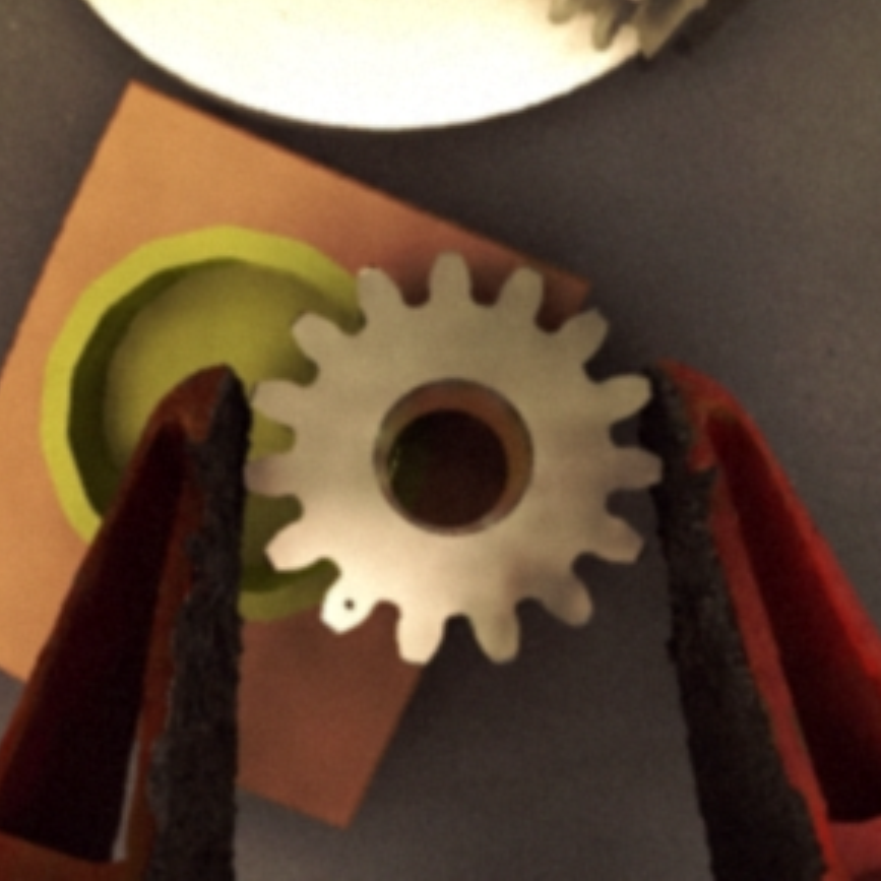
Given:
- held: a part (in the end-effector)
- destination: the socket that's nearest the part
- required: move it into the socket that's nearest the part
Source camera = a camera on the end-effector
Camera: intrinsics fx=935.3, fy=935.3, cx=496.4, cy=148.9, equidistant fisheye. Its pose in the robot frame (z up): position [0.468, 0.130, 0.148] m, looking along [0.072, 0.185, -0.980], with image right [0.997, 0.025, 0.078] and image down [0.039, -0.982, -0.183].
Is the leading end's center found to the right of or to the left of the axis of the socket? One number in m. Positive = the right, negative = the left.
0.0291
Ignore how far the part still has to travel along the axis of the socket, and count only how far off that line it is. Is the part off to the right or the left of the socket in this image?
The right
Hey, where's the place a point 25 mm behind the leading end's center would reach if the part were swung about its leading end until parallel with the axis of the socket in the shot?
[454, 507]
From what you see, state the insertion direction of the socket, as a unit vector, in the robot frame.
[0.00, 0.00, -1.00]
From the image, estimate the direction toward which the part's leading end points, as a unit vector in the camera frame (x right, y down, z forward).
[-0.07, 0.38, 0.92]
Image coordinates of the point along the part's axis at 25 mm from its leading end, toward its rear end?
[453, 457]
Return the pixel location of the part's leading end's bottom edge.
[449, 636]
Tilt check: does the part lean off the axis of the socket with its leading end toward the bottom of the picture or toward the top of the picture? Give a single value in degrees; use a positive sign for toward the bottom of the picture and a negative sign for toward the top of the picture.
11.6
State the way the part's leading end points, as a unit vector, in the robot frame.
[0.01, -0.20, -0.98]
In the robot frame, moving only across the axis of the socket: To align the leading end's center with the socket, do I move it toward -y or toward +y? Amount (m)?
+y, 0.0028 m
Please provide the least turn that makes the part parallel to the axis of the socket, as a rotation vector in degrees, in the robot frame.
[12, 0, 0]
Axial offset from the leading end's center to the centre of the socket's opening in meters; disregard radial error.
Can't tell exactly when looking along the axis: roughly 0.0000 to 0.0110 m. A look from the side would help.
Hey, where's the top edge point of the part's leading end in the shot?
[447, 303]
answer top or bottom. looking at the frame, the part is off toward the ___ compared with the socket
bottom
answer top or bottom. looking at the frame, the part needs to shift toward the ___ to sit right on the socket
top
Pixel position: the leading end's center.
[447, 468]
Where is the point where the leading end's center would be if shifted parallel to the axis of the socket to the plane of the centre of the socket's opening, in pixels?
[446, 460]
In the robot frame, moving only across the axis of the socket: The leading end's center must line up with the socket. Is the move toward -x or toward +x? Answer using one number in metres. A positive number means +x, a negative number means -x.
-0.0292
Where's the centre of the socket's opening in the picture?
[226, 428]
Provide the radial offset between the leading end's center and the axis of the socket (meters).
0.0293 m
